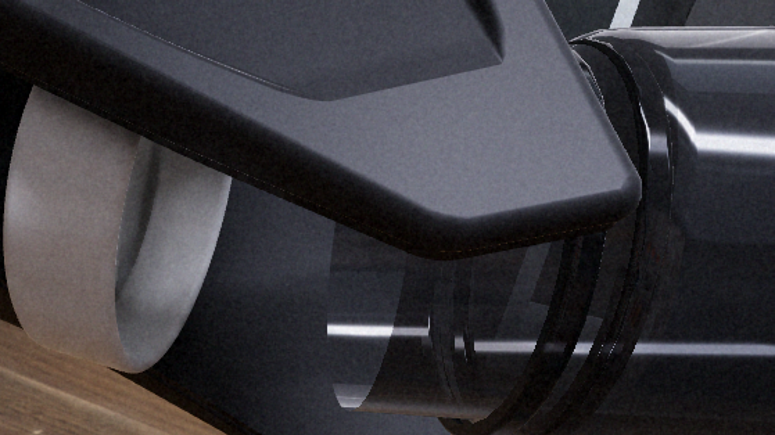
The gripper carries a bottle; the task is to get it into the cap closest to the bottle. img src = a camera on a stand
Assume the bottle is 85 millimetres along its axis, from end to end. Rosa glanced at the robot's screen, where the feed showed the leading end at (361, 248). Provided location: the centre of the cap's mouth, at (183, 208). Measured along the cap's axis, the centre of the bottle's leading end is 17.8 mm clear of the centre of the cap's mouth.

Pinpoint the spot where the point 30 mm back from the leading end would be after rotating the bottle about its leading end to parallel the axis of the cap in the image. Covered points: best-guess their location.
(763, 331)
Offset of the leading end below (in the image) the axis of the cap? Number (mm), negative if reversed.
0
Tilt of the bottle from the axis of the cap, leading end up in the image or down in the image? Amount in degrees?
Down, 9°
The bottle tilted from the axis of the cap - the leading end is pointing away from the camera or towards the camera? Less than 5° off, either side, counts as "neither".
Towards
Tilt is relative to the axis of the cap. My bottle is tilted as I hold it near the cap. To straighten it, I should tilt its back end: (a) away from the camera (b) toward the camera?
b
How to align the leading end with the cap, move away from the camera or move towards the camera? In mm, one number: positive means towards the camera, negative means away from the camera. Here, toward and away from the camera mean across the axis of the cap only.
-1
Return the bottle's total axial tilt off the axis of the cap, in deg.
18°
